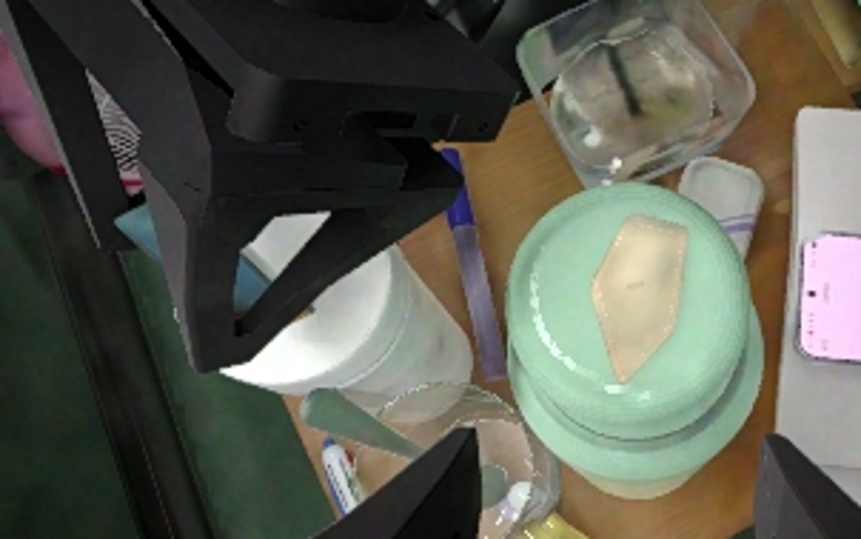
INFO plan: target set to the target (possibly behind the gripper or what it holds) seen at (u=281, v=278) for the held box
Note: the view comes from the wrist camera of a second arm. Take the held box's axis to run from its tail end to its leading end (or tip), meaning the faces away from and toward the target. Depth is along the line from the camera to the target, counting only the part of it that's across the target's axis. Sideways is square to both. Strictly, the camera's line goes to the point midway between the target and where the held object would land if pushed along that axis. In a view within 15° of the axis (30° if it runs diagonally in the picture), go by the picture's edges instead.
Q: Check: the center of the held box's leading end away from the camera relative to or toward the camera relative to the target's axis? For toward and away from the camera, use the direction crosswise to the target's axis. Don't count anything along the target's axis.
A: Toward
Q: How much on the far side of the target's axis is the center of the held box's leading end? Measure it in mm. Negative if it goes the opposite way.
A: -6.9
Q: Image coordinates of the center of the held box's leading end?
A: [242, 279]
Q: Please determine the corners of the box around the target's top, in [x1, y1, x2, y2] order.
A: [171, 179, 388, 383]
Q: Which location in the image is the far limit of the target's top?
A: [193, 224]
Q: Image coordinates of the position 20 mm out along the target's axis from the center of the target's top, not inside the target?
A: [254, 260]
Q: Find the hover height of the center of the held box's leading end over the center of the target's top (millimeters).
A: 31.7
